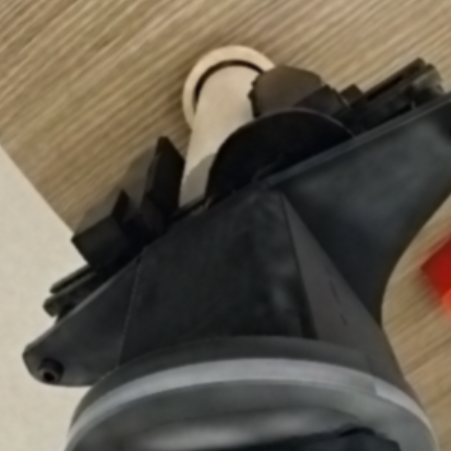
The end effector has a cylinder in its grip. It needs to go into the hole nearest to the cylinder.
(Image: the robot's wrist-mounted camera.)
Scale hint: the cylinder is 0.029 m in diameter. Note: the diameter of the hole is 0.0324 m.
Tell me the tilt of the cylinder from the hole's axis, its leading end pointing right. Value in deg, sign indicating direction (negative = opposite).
-1

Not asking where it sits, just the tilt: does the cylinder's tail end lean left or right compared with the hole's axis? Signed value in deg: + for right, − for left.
1

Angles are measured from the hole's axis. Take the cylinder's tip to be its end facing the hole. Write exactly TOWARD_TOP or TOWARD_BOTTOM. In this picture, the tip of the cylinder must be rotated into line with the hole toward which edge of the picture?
TOWARD_BOTTOM

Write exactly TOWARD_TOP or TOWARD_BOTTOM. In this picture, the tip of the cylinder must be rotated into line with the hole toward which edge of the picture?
TOWARD_BOTTOM
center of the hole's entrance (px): [234, 101]
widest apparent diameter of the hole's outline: 84 px
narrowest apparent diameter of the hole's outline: 82 px
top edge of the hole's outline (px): [234, 59]
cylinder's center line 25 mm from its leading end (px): [237, 121]
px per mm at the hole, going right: 2.6
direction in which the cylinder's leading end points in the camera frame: [-0.08, -0.27, 0.96]

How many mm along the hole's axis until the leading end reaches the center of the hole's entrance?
Hard to tell when looking along the axis: about 0 to 13 mm. A look from the side would settle it.
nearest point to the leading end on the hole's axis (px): [234, 102]
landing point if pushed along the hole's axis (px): [236, 101]
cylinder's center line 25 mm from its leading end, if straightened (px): [236, 117]
